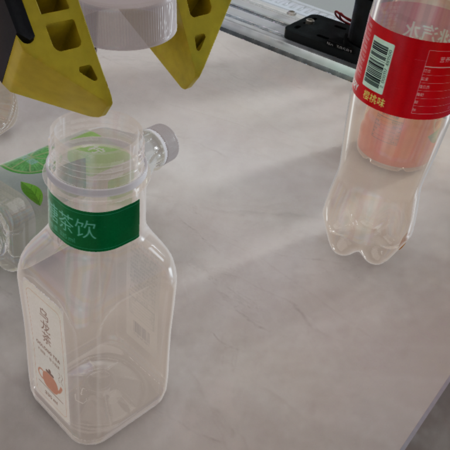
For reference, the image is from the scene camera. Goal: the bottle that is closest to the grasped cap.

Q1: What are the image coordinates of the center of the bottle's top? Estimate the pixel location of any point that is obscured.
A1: (96, 130)
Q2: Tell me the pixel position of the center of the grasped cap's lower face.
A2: (123, 27)
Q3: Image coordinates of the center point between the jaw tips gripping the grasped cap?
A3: (151, 97)
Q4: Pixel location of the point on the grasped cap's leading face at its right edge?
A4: (176, 27)
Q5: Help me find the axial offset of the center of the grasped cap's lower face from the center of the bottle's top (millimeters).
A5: 34.4 mm
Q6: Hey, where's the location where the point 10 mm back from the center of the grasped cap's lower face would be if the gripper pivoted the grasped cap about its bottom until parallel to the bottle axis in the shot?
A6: (124, 1)
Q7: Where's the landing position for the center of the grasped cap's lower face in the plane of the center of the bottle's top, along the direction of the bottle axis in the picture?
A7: (122, 108)
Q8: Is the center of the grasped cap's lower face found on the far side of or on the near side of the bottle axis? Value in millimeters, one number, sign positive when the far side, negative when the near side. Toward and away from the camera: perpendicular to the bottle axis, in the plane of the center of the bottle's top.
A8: 18.2
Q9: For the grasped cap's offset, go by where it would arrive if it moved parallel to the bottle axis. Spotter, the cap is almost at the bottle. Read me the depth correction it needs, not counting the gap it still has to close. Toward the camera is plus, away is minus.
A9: +18.2 mm
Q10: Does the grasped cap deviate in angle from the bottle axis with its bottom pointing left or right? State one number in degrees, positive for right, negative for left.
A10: 4
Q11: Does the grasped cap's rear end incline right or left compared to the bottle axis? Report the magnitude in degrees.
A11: left, 4°
